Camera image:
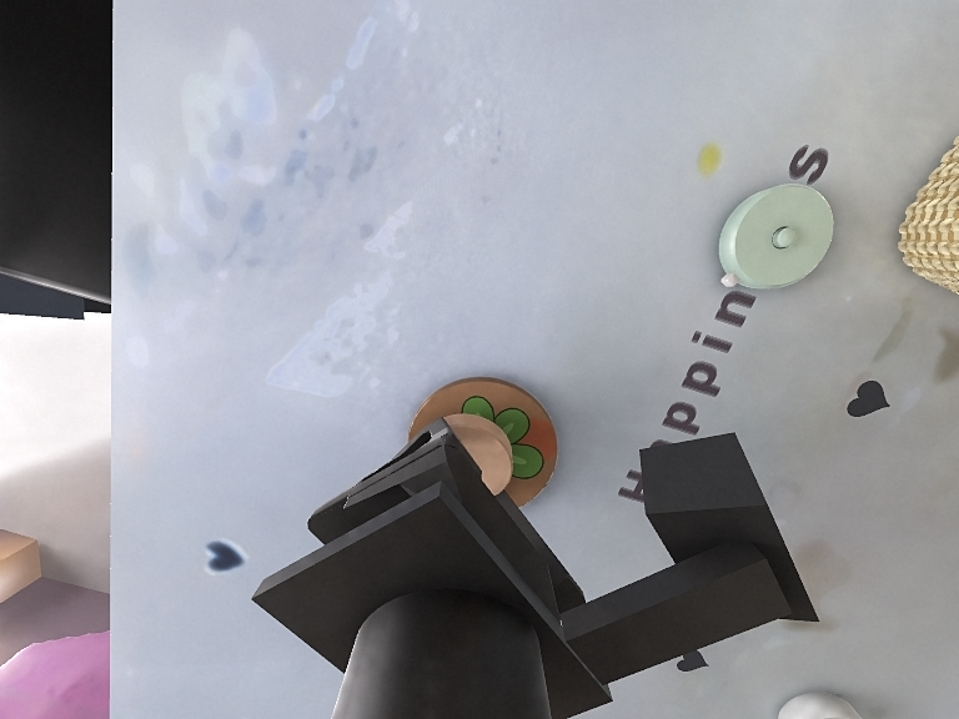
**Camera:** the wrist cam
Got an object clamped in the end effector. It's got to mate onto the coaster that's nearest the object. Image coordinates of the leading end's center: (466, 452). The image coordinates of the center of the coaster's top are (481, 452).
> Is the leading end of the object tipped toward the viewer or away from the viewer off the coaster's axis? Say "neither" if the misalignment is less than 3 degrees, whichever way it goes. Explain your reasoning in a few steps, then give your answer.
If it were straight, the object would be seen about 31° from end-on
It's seen about 38° from end-on
Its tail end leans 38 - 31 = 7° away from the viewer, so its leading end points toward the viewer
=> toward

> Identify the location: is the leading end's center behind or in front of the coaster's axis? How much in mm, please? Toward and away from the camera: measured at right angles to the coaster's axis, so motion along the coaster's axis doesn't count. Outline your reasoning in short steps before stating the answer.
Leading end at (466, 452), coaster at (481, 452)
Gap along the axis ≈ 5.8 mm
Pushed straight on, it lands at (466, 447)
Its miss has a component of 2.7 px toward the viewer
Scale that way ≈ 1.4 px/mm
Offset = 2.7 / 1.4 = 1.9 mm
=> in front, 1.9 mm
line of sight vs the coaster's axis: 30 degrees
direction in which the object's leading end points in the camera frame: [0.07, -0.35, 0.93]
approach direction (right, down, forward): [0.05, -0.24, 0.97]
